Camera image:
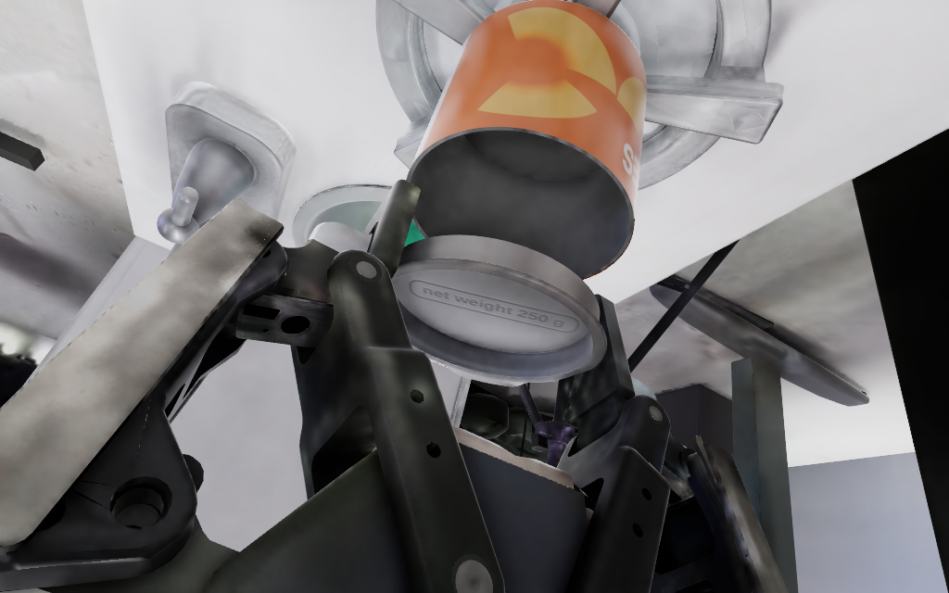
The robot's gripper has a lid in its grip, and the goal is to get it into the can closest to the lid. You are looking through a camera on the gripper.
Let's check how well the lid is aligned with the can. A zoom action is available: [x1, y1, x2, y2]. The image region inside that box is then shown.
[350, 50, 720, 420]
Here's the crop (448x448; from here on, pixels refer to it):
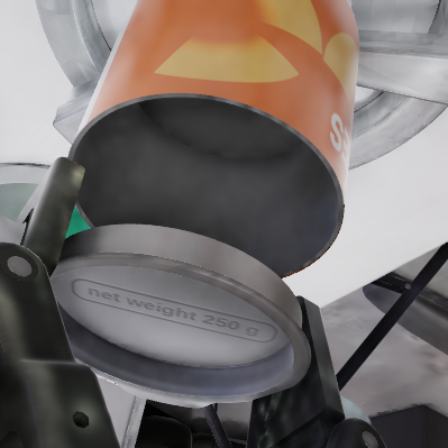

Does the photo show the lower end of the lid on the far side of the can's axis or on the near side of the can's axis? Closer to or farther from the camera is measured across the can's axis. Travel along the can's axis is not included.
far side

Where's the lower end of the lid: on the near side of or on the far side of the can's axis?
far side
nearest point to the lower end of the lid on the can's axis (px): (180, 278)
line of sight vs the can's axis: 50.1°
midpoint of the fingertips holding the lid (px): (178, 251)
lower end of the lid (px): (169, 306)
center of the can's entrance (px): (199, 205)
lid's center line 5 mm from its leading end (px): (165, 324)
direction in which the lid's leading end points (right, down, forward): [0.23, -0.84, 0.49]
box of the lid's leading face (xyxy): [45, 224, 302, 365]

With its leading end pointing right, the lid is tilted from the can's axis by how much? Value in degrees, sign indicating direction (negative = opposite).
-0.2

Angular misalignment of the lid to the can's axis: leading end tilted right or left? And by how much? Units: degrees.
0.2° left
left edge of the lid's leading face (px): (45, 274)

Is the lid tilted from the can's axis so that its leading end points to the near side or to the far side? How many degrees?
1.0° to the near side

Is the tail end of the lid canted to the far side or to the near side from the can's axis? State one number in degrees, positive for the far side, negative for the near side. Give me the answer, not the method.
1.0
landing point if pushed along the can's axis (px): (188, 236)
